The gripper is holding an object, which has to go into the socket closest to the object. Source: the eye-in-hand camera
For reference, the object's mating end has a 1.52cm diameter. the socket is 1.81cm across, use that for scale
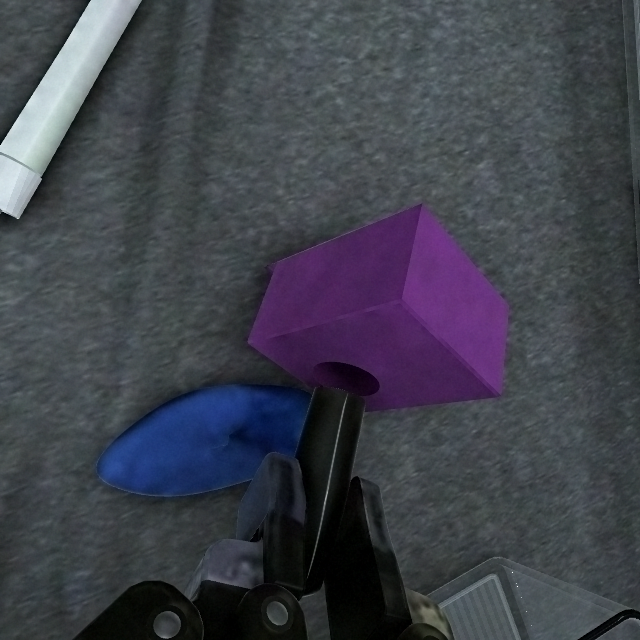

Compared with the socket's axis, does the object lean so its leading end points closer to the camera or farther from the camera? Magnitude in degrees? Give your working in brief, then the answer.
If it were straight, the object would be seen about 66° from end-on
It's seen about 79° from end-on
Its back end leans 79 - 66 = 13° farther from the camera, so its leading end points closer to the camera
Final answer: Closer, 13°
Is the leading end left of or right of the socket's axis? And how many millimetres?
Left, 0.2 mm
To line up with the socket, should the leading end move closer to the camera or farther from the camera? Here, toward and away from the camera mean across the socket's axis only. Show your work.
Leading end at (340, 394), socket at (345, 379)
Gap along the axis ≈ 1.5 mm
Pushed straight in, it lands at (341, 389)
Its miss has a component of 10.4 px farther from the camera
Scale that way ≈ 1.61 px/mm
Offset = 10.4 / 1.61 = 6.5 mm
Final answer: Closer
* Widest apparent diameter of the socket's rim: 70 px
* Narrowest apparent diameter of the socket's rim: 30 px
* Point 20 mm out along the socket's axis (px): (326, 452)
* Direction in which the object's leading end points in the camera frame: [0.25, -0.91, 0.31]
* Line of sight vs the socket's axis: 64°
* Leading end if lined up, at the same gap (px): (344, 384)
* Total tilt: 13°
